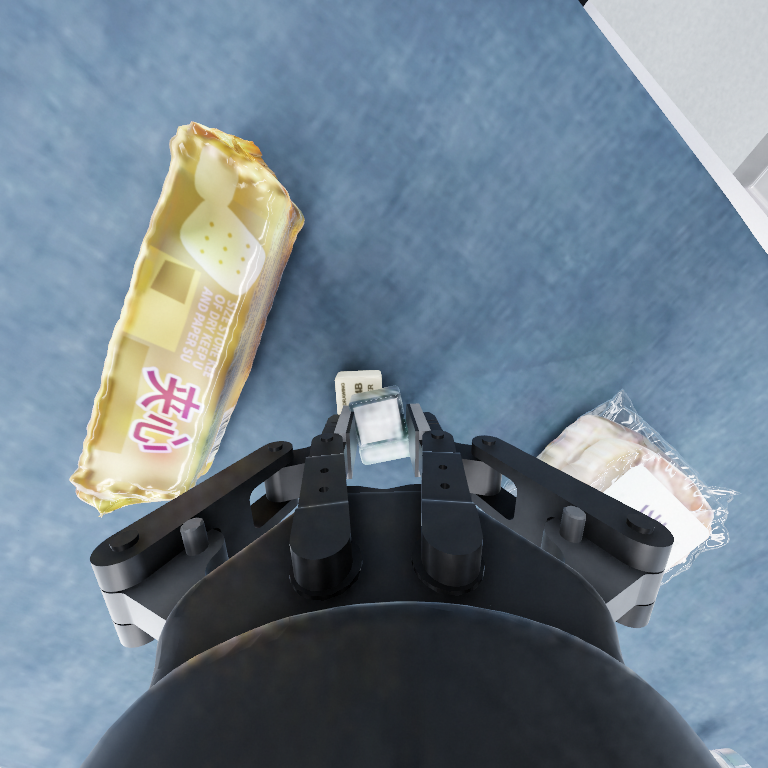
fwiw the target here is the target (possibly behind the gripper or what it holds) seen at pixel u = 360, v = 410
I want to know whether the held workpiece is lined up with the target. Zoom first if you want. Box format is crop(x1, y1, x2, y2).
crop(310, 340, 480, 510)
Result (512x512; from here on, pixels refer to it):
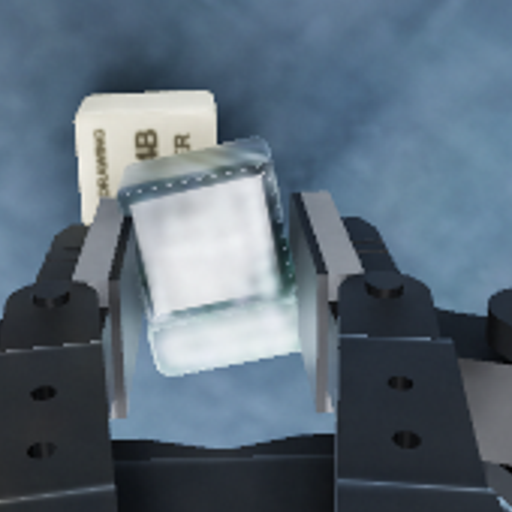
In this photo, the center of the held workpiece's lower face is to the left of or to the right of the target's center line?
Right
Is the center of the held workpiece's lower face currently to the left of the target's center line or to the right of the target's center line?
Right
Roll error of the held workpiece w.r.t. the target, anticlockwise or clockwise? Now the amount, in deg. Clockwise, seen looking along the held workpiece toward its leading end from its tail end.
Anticlockwise, 10 degrees
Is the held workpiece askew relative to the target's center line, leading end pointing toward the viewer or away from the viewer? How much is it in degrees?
0 degrees
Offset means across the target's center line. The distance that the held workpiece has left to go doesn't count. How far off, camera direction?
3.4 mm too far from the camera.
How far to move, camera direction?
3.4 mm toward the camera.
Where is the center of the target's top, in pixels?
(150,213)
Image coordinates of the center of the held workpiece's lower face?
(213,236)
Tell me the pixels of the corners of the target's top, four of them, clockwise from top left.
(73,114), (214,108), (222,306), (90,312)
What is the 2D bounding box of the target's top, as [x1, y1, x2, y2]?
[73, 108, 222, 312]
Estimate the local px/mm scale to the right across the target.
5.3
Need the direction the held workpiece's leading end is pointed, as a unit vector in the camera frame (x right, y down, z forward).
[-0.02, -0.27, 0.96]
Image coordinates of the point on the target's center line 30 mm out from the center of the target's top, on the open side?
(142,282)
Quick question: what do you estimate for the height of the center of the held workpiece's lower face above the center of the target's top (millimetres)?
2.7 mm
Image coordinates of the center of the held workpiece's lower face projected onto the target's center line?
(150,218)
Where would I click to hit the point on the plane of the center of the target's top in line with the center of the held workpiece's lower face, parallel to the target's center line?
(213,231)
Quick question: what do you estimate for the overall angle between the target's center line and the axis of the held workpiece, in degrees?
1 degree
